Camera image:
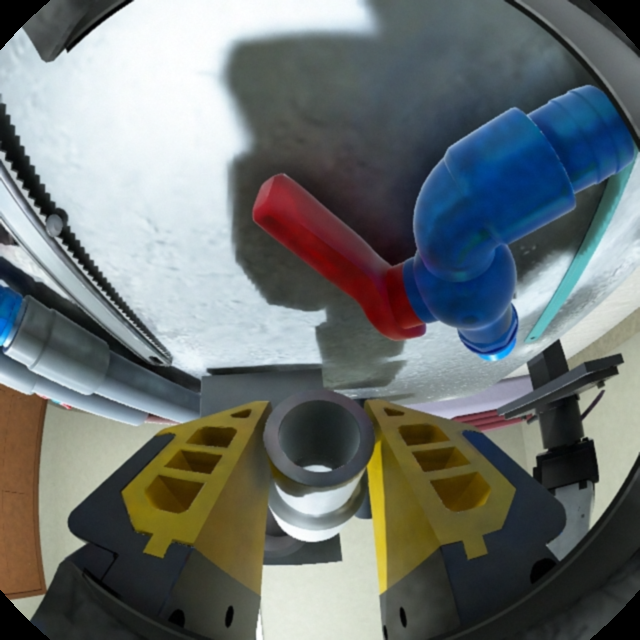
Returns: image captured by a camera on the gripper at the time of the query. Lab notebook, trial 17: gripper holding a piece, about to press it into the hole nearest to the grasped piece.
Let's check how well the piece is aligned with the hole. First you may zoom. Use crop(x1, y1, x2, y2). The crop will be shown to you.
crop(160, 320, 480, 640)
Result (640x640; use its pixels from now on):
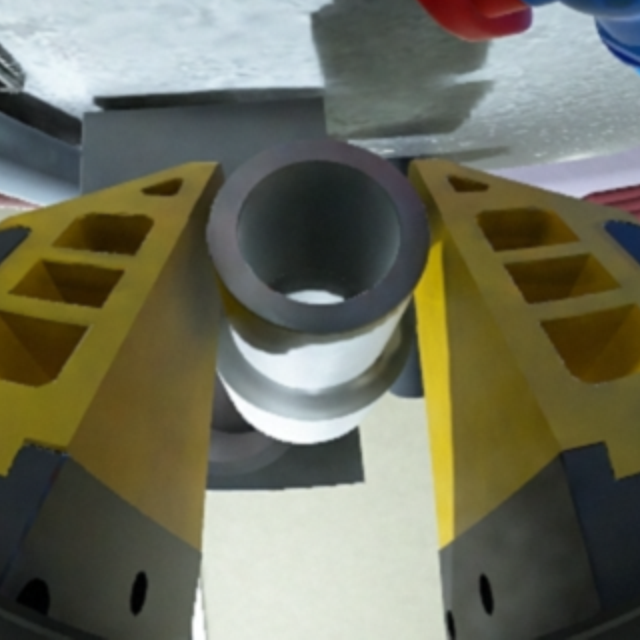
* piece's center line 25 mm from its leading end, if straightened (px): x=303, y=384
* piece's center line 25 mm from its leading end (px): x=307, y=344

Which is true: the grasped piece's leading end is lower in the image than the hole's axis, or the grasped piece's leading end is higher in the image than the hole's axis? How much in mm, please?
10.3 mm higher

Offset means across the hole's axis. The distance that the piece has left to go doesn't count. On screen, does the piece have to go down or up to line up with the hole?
Down
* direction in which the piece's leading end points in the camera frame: [-0.05, 0.76, 0.64]

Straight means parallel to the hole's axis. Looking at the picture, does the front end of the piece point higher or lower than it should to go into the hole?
lower
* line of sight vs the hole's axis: 14 deg

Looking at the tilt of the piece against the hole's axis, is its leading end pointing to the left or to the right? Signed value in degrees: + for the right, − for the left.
-2

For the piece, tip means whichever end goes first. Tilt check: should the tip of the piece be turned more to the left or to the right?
right
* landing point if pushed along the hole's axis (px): x=305, y=364
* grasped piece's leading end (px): x=304, y=369
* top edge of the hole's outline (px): x=216, y=324
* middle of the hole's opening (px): x=215, y=394
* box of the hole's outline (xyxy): [143, 324, 291, 461]
